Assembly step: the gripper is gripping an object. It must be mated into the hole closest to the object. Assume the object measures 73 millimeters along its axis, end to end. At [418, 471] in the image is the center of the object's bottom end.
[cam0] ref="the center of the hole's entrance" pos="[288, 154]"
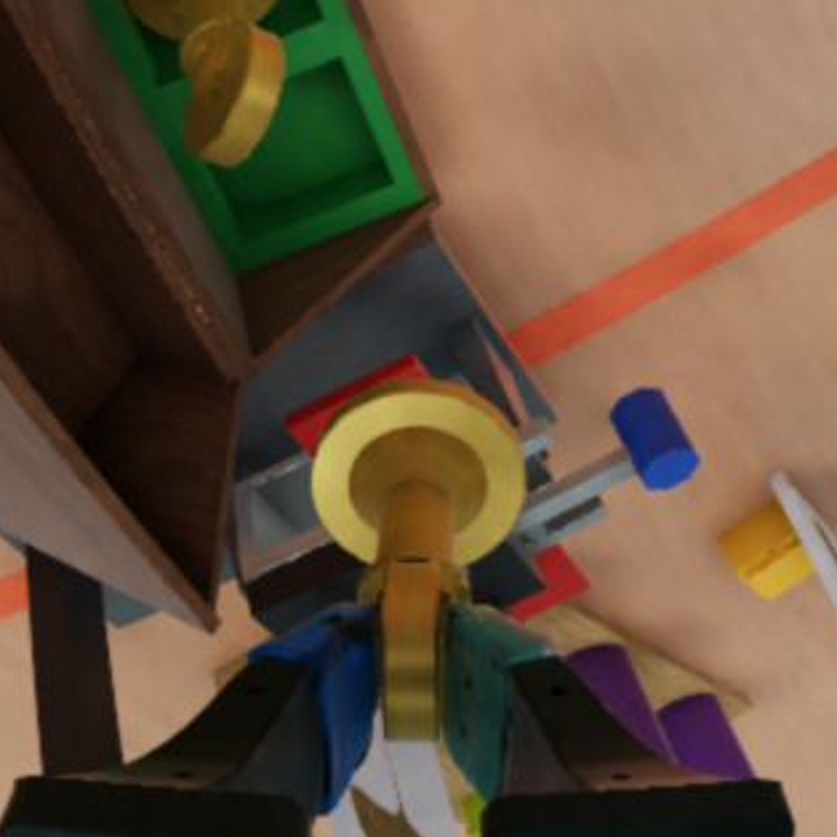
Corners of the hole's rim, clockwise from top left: [174, 122], [341, 55], [396, 183], [240, 246]
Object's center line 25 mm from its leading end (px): [416, 539]
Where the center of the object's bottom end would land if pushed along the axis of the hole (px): [313, 152]
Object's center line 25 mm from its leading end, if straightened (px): [453, 573]

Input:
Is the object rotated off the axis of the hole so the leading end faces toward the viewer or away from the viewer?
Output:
Away

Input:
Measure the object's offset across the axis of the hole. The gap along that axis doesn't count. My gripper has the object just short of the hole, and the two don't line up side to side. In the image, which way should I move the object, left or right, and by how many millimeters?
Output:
Left, 6.0 mm

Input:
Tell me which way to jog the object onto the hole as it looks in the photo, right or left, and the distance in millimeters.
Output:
Left, 6.0 millimeters

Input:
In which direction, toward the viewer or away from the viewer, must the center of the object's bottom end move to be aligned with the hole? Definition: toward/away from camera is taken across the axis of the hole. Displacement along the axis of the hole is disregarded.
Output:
Toward

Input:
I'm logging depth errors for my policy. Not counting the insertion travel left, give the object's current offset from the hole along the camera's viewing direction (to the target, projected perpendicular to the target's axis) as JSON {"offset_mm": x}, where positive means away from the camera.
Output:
{"offset_mm": 1.5}

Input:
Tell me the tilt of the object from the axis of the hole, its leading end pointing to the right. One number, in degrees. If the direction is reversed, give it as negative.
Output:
10
